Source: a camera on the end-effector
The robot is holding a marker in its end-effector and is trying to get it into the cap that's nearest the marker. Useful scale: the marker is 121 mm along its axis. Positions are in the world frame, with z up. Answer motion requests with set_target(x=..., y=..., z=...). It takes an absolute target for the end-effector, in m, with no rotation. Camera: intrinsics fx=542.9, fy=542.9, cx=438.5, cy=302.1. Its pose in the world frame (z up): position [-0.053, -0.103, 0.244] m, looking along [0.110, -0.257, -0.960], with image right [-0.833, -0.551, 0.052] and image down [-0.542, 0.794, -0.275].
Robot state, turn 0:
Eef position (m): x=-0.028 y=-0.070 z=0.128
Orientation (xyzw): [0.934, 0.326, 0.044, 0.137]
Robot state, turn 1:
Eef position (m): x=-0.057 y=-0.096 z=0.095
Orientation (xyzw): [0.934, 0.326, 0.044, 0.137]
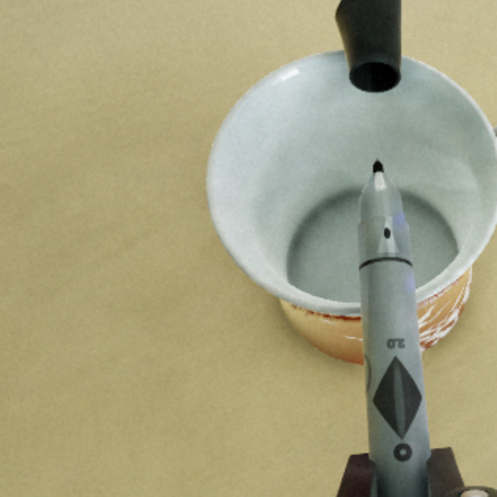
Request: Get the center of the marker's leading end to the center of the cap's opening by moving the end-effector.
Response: set_target(x=-0.041, y=-0.117, z=0.098)

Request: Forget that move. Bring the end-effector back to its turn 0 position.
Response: set_target(x=-0.028, y=-0.070, z=0.128)

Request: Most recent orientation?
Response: [0.934, 0.326, 0.044, 0.137]
